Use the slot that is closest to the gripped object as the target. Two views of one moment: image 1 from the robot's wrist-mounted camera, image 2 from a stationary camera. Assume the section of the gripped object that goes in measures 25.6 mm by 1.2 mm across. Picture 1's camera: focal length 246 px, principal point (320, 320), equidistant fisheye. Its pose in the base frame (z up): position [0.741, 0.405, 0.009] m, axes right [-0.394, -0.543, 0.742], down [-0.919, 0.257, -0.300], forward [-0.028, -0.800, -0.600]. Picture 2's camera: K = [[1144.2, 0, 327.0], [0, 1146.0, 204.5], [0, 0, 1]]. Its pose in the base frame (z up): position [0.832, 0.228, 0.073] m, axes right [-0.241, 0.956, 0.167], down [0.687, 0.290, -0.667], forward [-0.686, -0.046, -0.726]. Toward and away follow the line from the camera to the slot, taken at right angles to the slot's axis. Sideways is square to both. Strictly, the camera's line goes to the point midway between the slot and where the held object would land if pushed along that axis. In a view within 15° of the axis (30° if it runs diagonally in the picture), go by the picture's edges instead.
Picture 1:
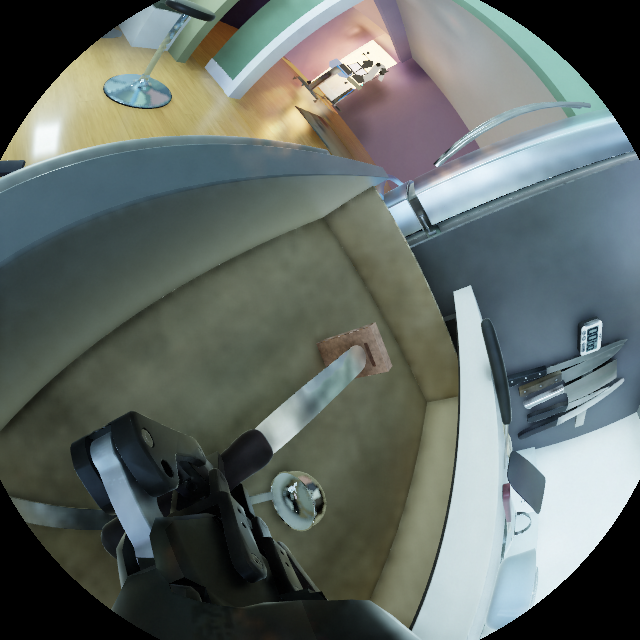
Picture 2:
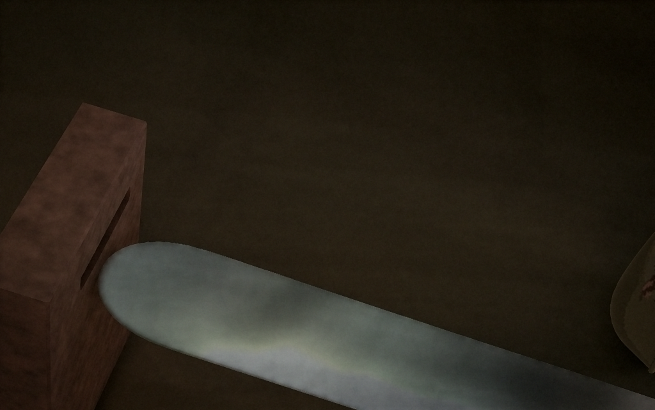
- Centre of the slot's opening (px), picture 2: (106, 237)
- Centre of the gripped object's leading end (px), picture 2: (101, 269)

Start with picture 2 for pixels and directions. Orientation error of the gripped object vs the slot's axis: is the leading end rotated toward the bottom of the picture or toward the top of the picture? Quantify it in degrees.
Up, 1°
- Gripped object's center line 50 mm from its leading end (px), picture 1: (340, 373)
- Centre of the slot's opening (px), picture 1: (369, 354)
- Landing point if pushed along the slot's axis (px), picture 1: (364, 351)
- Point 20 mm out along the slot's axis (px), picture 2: (193, 264)
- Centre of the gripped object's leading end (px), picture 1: (364, 351)
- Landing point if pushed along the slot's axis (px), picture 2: (96, 268)
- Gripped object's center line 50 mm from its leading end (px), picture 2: (317, 341)
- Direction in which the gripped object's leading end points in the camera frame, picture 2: [-0.95, -0.32, -0.05]

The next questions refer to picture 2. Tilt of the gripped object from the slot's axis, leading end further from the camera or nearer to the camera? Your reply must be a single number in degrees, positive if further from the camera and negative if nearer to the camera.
-6

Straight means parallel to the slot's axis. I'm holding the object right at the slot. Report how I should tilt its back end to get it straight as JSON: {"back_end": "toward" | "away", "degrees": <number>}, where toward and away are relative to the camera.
{"back_end": "toward", "degrees": 6}

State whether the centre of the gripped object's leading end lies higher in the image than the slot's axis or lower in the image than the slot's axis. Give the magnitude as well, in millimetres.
Lower, 7.0 mm
